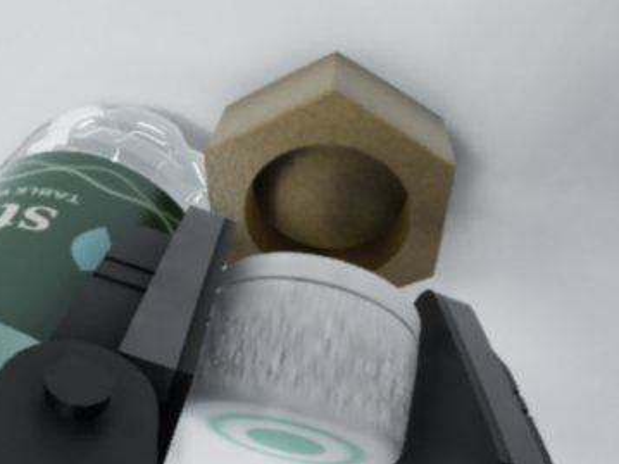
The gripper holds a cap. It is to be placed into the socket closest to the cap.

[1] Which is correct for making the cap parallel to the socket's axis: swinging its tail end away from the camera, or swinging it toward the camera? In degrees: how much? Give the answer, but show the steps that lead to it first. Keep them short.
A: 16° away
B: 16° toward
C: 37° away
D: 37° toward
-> Leading end at (316, 312)
10 mm back along its center line: (301, 375)
If it were straight, that would be at (310, 366)
The difference has a component of 13.3 px away from the camera
At about 4.67 px/mm, that's 13.3 / 4.67 = 2.8 mm
Its tail end leans asin(2.8 / 10) = 16° that way, so its leading end points toward the camera
So: B
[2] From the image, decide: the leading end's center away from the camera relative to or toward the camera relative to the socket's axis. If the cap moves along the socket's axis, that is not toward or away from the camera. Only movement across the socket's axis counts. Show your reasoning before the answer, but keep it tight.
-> Leading end at (316, 312), socket at (327, 218)
Gap along the axis ≈ 37.6 mm
Pushed straight in, it lands at (329, 175)
Its miss has a component of 42.5 px toward the camera
Scale that way ≈ 4.14 px/mm
Offset = 42.5 / 4.14 = 10.3 mm
So: toward
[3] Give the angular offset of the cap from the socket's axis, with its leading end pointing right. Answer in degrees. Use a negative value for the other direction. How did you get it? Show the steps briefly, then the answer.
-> Leading end at (316, 312)
10 mm back along its center line: (301, 375)
If it were straight, that would be at (310, 366)
The difference has a component of 8.5 px left
At about 7.48 px/mm, that's 8.5 / 7.48 = 1.1 mm
Its tail end leans asin(1.1 / 10) = 6° that way, so its leading end points right
So: +6
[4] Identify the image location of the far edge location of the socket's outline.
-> (321, 280)
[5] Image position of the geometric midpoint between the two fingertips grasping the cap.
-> (309, 330)
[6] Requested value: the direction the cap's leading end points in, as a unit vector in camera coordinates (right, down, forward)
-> [0.22, -0.87, 0.43]
